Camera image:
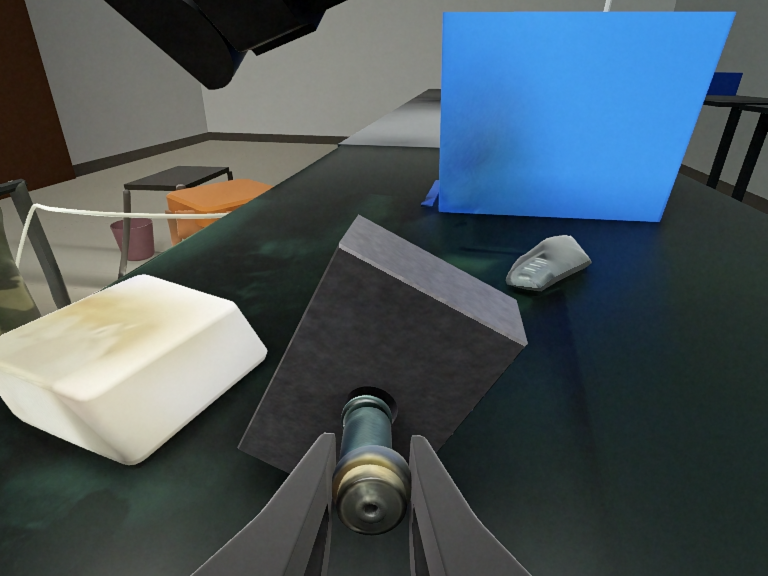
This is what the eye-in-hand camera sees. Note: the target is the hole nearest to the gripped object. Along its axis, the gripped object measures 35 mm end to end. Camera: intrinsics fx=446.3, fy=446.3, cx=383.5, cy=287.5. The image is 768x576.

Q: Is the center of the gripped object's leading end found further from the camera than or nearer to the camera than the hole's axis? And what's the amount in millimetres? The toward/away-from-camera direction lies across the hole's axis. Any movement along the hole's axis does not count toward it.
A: Nearer, 2 mm
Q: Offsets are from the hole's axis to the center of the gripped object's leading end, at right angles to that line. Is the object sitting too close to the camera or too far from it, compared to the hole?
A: Too close
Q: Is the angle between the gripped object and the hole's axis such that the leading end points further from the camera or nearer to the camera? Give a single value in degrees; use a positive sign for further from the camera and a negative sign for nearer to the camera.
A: 12
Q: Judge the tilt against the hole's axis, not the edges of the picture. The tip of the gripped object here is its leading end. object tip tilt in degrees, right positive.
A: -7
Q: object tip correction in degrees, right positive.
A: 7
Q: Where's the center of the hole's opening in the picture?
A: x=371, y=408
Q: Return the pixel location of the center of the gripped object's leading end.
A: x=366, y=417
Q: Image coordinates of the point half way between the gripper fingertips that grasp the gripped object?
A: x=372, y=454
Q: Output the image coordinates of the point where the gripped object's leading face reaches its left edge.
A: x=341, y=412
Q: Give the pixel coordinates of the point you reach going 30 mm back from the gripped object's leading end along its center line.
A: x=363, y=493
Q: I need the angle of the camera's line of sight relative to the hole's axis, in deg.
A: 42°
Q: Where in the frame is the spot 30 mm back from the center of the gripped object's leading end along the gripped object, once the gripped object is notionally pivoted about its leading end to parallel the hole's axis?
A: x=342, y=510
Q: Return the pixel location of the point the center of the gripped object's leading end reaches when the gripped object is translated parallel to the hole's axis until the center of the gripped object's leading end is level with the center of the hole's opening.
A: x=370, y=401
